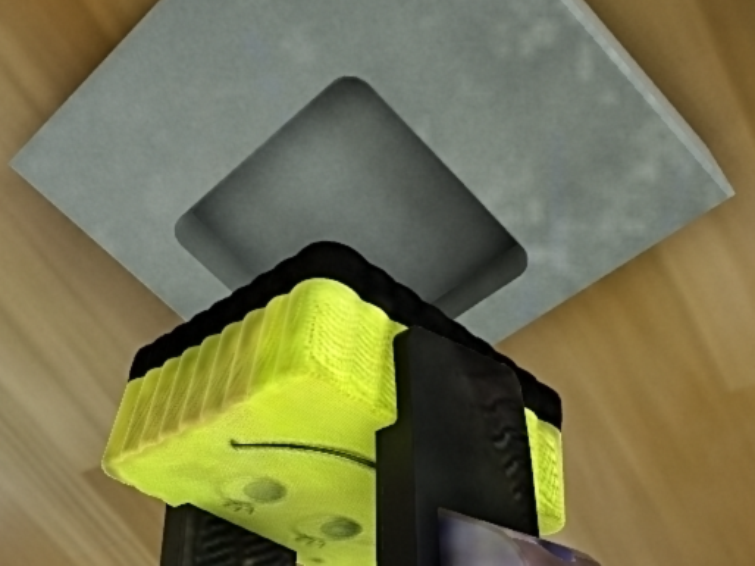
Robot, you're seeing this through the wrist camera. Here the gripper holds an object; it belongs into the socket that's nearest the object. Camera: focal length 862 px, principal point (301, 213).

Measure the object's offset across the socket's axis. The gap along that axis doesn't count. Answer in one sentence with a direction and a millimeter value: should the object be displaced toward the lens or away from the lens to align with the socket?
It should be displaced 2 mm away from the lens.
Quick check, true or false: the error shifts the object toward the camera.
True
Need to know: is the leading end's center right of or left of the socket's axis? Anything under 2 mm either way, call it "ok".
right
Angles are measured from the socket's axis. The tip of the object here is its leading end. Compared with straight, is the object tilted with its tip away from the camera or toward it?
It's tilted with its tip toward the camera.
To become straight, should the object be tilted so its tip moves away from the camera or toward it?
It should be tilted so its tip moves away from the camera.
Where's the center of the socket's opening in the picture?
(346, 246)
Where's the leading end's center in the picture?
(341, 376)
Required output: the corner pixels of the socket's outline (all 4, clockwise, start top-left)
(164, 230), (350, 65), (539, 263), (342, 392)
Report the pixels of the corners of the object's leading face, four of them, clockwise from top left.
(125, 354), (329, 228), (575, 400), (349, 476)
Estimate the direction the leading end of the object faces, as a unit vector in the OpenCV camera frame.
[0.16, -0.74, 0.65]
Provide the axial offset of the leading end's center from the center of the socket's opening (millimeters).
43 mm
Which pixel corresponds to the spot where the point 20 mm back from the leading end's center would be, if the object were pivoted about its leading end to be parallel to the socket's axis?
(324, 468)
